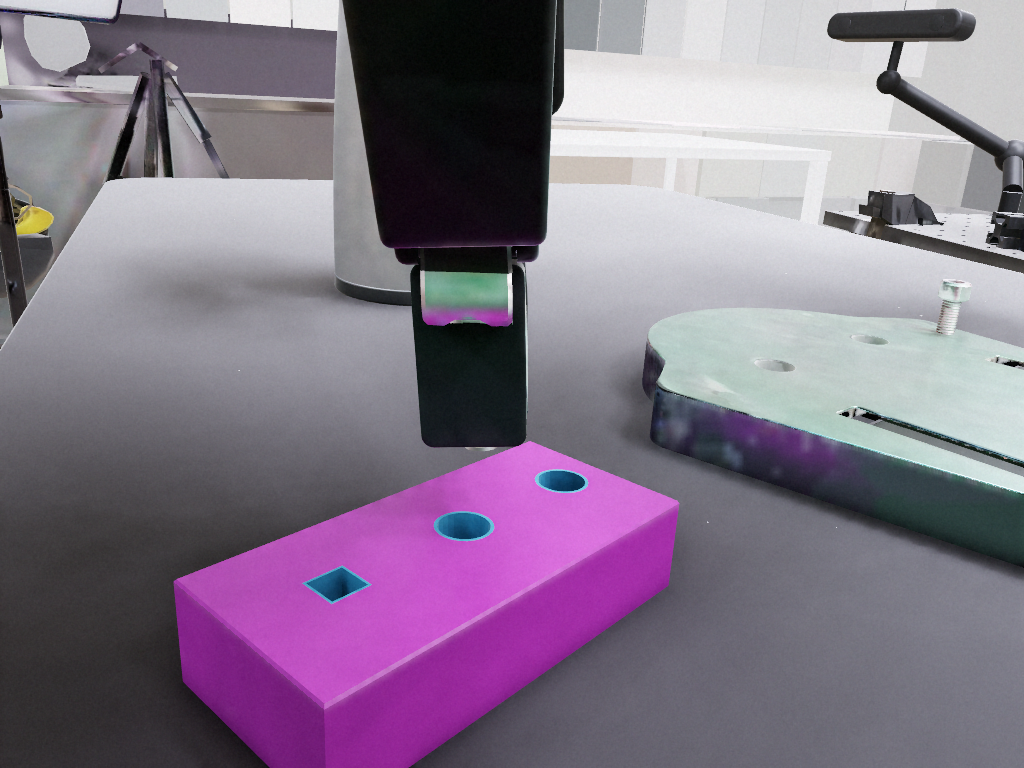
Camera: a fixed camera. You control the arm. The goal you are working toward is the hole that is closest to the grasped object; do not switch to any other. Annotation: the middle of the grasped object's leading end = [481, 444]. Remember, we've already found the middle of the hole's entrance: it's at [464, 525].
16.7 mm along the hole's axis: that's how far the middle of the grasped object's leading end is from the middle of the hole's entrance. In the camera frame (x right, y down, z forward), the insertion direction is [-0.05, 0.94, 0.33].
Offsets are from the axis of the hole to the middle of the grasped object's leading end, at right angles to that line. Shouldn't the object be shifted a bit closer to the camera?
Yes

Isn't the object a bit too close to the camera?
No

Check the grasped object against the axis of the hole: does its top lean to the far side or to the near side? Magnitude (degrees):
0°

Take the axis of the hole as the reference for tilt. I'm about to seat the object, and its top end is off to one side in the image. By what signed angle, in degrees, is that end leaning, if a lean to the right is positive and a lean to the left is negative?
-5°

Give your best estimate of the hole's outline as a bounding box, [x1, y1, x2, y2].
[437, 512, 490, 539]

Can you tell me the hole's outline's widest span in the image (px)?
54 px

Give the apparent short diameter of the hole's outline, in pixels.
26 px

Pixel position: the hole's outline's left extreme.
[437, 524]

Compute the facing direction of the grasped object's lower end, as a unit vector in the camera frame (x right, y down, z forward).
[0.03, 0.94, 0.33]

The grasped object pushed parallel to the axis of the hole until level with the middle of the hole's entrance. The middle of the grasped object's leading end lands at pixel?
[478, 512]

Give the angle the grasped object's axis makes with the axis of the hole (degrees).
5°
